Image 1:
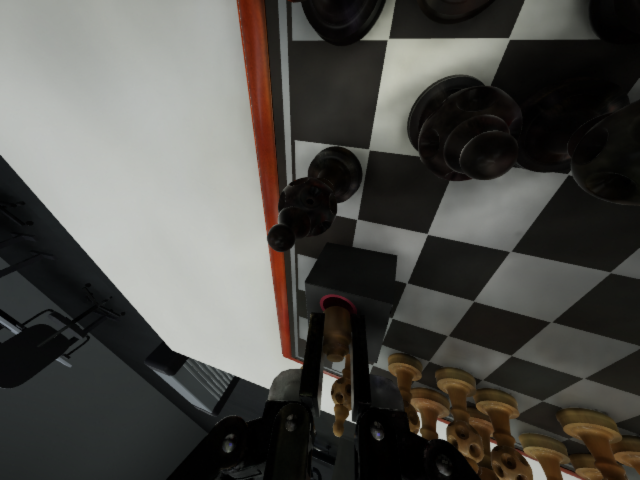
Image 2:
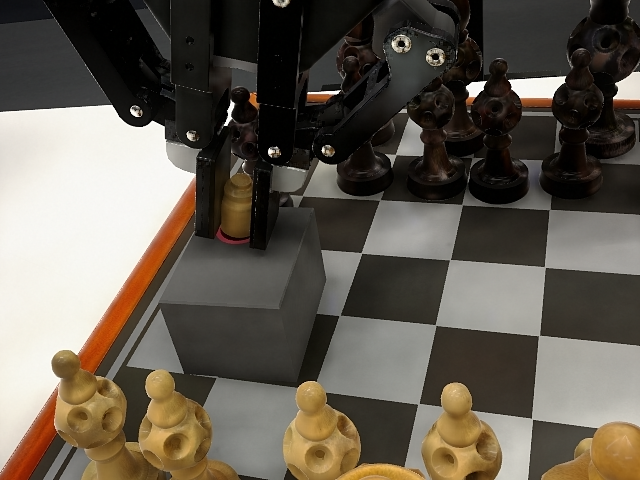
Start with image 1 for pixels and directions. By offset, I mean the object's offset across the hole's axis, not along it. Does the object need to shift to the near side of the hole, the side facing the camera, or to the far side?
near

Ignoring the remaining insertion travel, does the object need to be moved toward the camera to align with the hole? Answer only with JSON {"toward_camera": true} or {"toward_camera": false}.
{"toward_camera": true}

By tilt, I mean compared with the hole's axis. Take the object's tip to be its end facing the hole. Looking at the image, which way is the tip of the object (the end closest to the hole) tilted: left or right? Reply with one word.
left

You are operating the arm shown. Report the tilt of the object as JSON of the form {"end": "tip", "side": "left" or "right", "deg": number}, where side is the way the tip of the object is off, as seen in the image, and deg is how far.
{"end": "tip", "side": "left", "deg": 14.3}

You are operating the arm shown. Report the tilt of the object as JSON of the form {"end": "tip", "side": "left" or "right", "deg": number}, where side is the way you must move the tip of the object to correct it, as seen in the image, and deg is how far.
{"end": "tip", "side": "right", "deg": 14.3}
